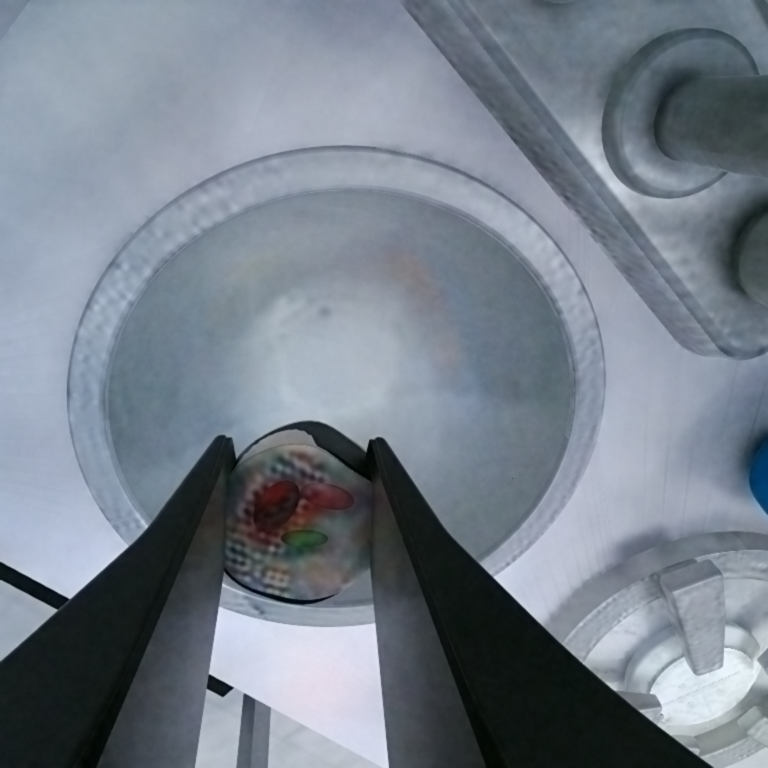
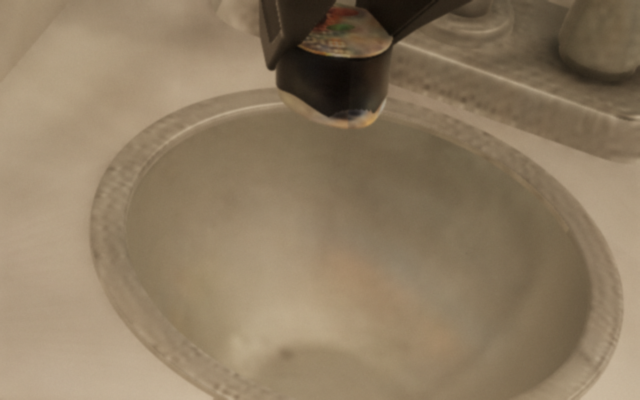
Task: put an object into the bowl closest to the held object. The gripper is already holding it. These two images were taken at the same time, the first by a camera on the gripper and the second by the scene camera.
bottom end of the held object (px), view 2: (333, 101)
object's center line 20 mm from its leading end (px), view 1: (308, 535)
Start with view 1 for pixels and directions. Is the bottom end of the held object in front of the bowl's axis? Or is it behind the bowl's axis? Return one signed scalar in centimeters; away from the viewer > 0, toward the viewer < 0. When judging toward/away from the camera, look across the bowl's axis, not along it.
-1.3
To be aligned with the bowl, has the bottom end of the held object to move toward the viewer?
no
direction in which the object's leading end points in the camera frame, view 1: [-0.13, -0.31, 0.94]
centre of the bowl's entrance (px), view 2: (360, 247)
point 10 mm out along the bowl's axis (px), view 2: (367, 222)
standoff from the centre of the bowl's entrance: 4.7 cm
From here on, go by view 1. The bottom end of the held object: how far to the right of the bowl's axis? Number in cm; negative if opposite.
-1.2
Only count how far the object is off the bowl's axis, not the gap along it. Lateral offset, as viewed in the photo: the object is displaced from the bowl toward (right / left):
Left
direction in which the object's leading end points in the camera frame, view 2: [-0.14, 0.84, 0.53]
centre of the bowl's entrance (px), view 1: (350, 431)
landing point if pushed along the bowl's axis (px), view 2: (304, 226)
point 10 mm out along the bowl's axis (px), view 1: (352, 448)
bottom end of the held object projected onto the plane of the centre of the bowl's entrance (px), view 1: (306, 394)
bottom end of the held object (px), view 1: (307, 486)
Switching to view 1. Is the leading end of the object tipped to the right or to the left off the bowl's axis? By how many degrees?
left, 0.7 degrees
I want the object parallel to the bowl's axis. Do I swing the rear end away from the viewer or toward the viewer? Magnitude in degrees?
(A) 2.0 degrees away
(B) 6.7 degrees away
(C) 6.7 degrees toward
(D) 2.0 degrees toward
B
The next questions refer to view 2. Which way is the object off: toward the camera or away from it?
Away from the camera, 4 mm.
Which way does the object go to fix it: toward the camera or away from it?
Toward the camera, 4 mm.
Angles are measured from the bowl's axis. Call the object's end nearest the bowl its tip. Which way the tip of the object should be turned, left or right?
It should be turned to the left.
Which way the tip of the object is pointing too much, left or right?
It points too much to the right.
